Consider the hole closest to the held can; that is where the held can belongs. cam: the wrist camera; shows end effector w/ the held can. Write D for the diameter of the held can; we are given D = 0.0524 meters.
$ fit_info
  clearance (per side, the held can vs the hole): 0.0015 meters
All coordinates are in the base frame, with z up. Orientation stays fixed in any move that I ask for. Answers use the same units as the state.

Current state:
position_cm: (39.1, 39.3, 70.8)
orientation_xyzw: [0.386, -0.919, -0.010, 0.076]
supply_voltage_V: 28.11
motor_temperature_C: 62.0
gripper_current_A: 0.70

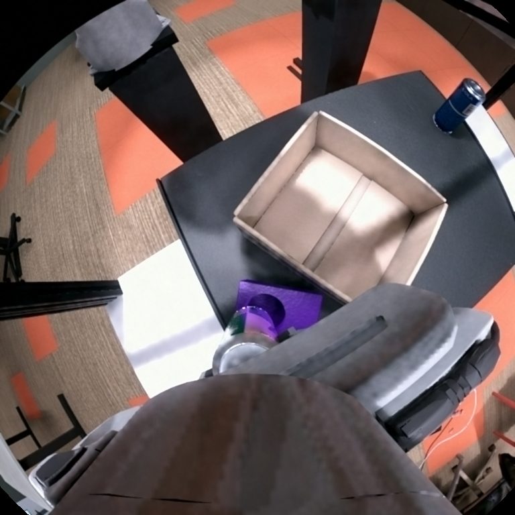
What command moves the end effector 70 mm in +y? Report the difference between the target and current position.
(0.0, 7.0, 0.0)
